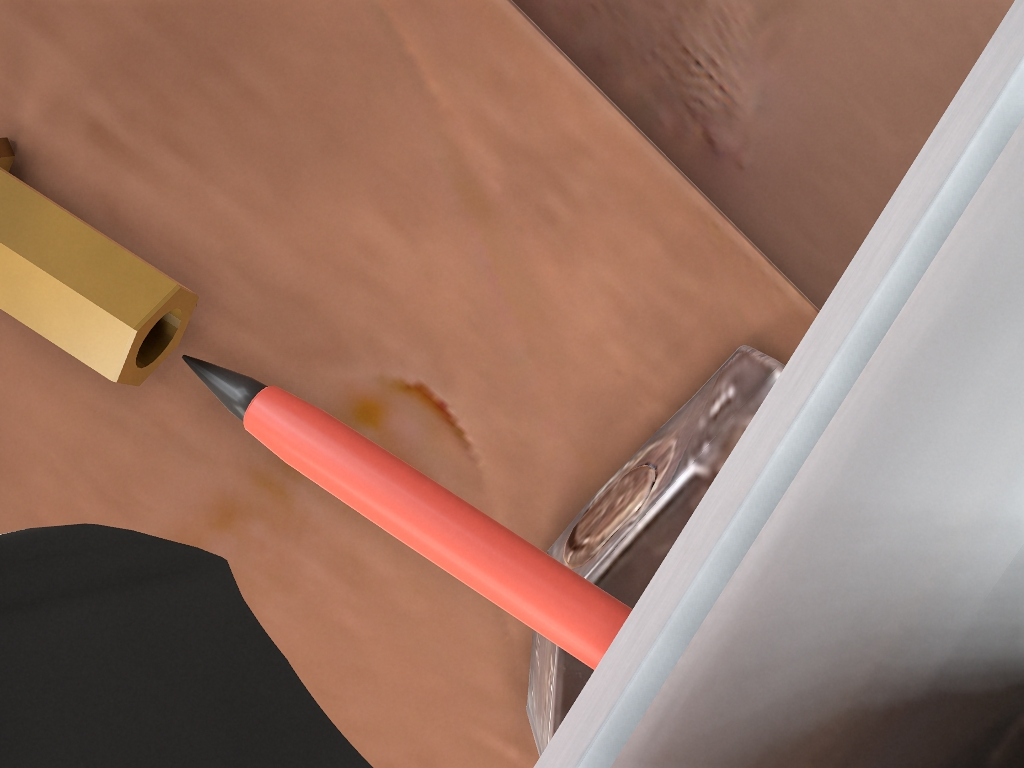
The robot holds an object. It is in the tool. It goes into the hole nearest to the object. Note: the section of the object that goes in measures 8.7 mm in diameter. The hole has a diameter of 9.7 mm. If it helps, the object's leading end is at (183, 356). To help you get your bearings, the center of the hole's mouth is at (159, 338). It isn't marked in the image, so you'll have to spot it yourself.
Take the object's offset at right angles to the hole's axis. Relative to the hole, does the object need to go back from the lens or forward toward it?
Forward toward the lens, 5 mm.
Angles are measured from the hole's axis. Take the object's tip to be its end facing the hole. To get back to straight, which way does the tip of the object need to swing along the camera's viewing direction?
Toward the camera
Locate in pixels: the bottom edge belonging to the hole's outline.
(138, 368)
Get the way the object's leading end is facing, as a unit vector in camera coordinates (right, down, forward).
[-0.84, -0.52, 0.19]
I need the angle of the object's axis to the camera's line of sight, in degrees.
64 degrees
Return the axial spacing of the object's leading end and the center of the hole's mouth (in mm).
3 mm
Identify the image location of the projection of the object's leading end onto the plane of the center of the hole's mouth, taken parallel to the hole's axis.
(167, 345)
